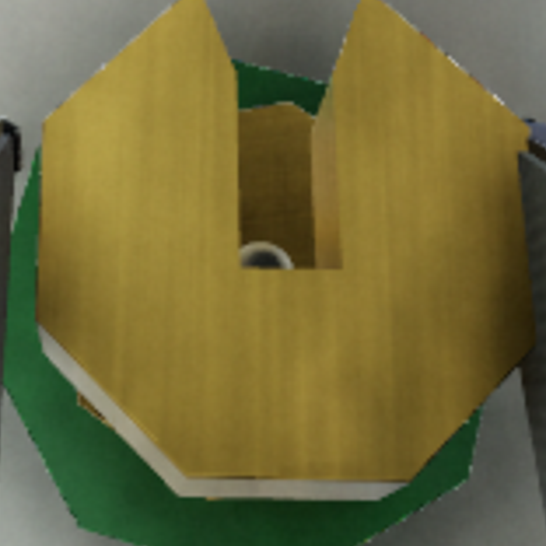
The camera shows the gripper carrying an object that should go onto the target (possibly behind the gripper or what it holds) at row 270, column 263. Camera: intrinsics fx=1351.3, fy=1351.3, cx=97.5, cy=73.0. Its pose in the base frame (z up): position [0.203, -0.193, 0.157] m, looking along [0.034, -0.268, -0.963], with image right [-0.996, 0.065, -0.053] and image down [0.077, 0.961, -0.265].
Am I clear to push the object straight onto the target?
No. Tilt the object's tail end 2.1 deg left and 7.2 deg down in the image, pivoting on its bottom. Then push it straight on.
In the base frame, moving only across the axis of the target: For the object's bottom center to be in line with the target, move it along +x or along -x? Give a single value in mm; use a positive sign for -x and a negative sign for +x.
-0.4
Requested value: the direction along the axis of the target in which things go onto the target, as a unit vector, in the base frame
[0.00, 0.00, -1.00]
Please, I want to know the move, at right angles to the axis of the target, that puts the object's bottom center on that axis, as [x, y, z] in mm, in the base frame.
[0.4, -0.1, 0.0]
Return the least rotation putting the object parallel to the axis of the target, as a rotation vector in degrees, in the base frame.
[-7, 3, 0]
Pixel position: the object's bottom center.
(270, 265)
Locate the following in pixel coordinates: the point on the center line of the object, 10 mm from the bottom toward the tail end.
(284, 231)
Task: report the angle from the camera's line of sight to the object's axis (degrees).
15.8
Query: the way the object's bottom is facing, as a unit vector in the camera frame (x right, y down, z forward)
[0.02, 0.38, 0.92]
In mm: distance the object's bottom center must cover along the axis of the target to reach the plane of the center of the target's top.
Unclear when looking along the axis: roughly 0 to 10 mm. A look from the side would settle it.
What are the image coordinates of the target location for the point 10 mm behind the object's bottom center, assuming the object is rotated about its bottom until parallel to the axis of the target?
(280, 248)
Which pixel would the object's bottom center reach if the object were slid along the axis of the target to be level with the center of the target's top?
(268, 270)
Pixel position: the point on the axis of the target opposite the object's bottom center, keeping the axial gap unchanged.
(266, 264)
